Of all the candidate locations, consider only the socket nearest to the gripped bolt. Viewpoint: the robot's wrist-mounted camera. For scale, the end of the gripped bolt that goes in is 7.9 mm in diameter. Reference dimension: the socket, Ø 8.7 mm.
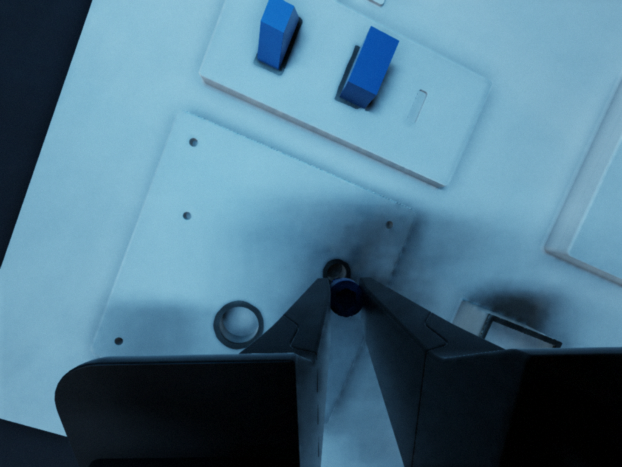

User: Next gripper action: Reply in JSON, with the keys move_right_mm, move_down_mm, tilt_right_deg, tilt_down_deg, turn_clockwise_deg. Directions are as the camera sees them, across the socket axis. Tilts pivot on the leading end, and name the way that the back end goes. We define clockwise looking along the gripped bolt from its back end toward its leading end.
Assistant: {"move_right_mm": 0.0, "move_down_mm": -4.6, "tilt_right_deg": 6, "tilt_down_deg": 8, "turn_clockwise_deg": 0}
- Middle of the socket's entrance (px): (336, 273)
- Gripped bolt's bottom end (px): (339, 286)
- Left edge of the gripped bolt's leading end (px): (329, 286)
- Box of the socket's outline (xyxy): [327, 263, 346, 282]
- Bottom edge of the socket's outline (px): (336, 282)
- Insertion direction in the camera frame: [-0.10, -0.10, 0.99]
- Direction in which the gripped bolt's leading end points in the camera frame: [0.01, 0.04, 1.00]
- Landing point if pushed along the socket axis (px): (336, 283)
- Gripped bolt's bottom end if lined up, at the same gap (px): (339, 276)
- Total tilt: 10°
